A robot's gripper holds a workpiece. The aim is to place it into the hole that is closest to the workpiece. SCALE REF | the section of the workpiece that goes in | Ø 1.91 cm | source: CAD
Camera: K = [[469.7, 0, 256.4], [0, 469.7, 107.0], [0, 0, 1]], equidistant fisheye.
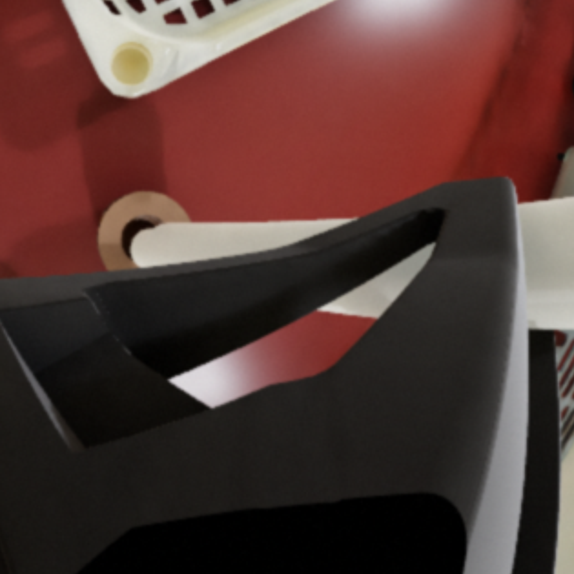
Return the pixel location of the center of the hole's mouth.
[146, 240]

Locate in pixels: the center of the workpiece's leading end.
[149, 249]

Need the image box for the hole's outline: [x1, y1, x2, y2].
[120, 214, 172, 265]

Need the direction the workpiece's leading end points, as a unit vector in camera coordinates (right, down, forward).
[-0.63, 0.20, 0.75]

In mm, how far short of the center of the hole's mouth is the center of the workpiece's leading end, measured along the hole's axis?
Can't tell exactly from nearly end-on: probably 5 to 25 mm. A side view would settle it.

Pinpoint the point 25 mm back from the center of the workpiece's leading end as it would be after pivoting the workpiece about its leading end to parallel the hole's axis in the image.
[157, 249]

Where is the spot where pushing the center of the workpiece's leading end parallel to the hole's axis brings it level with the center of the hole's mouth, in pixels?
[144, 249]

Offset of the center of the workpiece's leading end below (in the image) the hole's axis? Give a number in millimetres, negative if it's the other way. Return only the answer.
4

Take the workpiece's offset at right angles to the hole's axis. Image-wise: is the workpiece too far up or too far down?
Too far down

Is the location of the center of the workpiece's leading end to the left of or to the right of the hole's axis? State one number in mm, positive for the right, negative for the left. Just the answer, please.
-1

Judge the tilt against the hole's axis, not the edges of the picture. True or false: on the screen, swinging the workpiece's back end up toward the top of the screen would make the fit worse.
False

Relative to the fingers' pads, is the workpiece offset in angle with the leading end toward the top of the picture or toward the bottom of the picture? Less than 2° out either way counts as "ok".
ok

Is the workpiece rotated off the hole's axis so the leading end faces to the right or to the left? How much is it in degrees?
left, 20.0°
